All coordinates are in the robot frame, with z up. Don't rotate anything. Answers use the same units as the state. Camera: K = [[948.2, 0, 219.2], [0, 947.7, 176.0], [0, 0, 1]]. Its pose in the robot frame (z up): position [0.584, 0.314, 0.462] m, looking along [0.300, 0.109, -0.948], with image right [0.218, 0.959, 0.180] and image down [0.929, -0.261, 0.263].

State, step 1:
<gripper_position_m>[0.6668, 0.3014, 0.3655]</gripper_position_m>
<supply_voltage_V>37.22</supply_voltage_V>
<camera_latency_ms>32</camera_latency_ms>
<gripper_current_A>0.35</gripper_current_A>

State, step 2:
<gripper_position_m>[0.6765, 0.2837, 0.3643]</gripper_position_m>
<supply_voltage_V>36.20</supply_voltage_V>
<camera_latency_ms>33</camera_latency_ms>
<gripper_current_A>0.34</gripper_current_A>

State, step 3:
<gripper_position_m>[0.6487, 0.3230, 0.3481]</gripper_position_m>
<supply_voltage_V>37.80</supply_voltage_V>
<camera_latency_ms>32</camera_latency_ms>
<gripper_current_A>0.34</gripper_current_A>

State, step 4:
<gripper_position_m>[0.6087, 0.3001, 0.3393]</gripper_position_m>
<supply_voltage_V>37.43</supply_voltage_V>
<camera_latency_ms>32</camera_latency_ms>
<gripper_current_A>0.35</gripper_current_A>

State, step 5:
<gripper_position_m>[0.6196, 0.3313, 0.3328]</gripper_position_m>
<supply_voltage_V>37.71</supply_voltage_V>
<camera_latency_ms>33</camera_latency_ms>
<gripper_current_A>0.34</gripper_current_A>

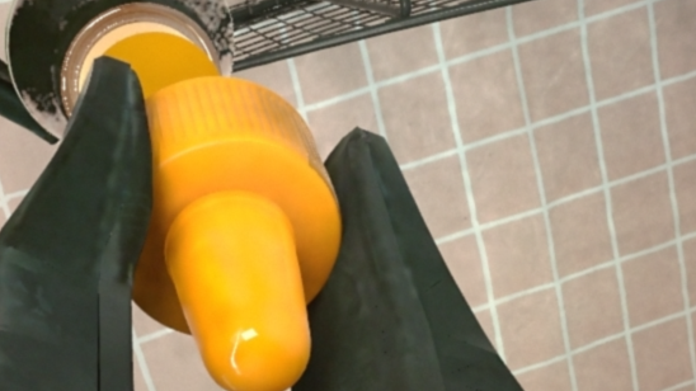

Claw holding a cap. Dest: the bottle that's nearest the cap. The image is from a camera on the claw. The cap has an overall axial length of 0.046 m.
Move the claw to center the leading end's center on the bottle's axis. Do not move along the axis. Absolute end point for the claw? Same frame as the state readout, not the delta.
[0.6142, 0.3281, 0.3328]
